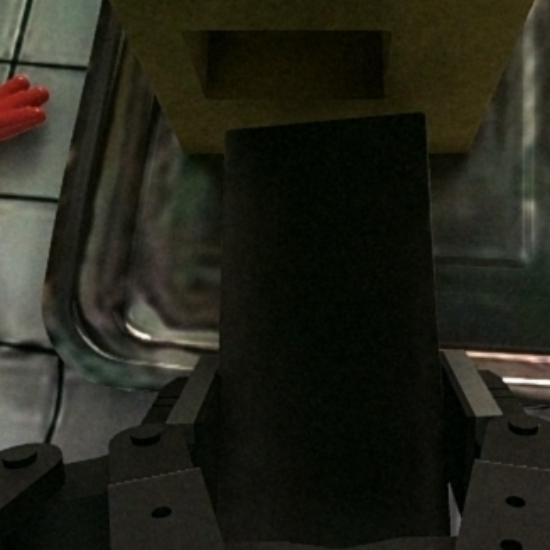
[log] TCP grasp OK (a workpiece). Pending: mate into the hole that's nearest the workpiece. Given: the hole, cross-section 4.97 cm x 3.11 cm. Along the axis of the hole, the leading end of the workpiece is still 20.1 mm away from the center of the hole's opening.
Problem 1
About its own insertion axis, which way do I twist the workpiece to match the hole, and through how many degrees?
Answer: Clockwise, through 8.8 degrees.
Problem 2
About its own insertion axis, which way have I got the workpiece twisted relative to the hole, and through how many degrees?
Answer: Counterclockwise, through 8.8 degrees.
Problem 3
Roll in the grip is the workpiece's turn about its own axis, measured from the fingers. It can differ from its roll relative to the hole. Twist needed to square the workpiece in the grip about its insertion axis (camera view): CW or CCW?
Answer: CW
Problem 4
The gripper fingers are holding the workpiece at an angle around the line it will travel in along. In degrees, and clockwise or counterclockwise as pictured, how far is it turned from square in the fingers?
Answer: 8.9 degrees, counterclockwise
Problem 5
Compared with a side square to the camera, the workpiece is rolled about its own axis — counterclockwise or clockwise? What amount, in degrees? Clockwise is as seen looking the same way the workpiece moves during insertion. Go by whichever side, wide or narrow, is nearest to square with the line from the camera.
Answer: Counterclockwise, 8.2 deg
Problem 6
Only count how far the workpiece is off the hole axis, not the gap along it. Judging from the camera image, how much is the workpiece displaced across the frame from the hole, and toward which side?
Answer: 10.7 mm toward the right
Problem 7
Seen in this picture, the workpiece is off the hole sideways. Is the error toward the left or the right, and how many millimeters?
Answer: Toward the right, 10.7 mm
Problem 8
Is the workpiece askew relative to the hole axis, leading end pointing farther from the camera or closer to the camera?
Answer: Farther
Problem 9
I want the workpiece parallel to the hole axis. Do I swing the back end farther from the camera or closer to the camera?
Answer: Farther
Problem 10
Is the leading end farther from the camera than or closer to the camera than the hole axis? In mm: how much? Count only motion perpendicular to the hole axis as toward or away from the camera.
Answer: Farther, 5.6 mm
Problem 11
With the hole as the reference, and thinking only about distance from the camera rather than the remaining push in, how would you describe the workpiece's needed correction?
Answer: Closer to the camera
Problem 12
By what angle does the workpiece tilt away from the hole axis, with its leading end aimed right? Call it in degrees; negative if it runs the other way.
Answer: -0.4
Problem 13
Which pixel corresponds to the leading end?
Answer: [333, 150]
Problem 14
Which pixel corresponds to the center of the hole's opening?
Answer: [291, 68]
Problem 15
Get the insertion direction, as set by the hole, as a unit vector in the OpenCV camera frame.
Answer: [-0.01, -0.97, 0.25]
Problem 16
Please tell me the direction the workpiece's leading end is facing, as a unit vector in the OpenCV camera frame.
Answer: [-0.02, -0.94, 0.33]
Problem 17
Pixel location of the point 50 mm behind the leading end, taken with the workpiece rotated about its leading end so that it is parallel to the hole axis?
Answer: [335, 342]
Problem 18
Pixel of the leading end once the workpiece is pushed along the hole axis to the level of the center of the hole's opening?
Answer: [332, 80]
